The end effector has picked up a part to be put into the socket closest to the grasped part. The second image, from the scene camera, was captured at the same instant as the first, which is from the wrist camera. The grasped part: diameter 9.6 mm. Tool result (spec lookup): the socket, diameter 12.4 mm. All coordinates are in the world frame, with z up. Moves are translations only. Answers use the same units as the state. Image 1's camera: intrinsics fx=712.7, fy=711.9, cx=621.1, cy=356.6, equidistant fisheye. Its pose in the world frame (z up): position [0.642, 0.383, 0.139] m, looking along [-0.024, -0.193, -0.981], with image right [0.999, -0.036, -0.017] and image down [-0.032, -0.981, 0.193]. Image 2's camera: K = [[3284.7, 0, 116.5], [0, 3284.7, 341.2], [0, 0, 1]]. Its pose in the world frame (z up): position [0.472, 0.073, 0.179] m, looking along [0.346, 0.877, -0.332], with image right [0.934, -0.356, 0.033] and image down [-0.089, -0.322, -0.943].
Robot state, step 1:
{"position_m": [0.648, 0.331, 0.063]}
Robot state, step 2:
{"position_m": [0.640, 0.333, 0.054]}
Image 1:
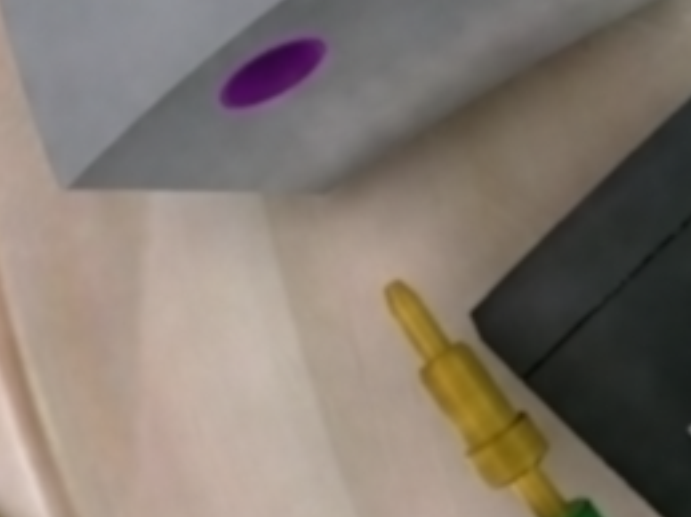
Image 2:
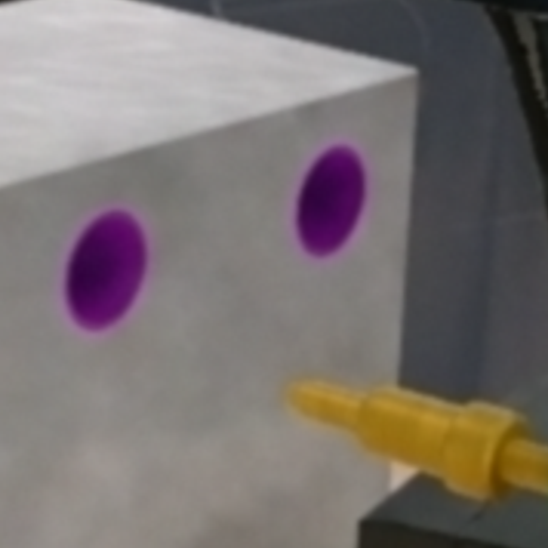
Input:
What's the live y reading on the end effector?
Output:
0.333 m
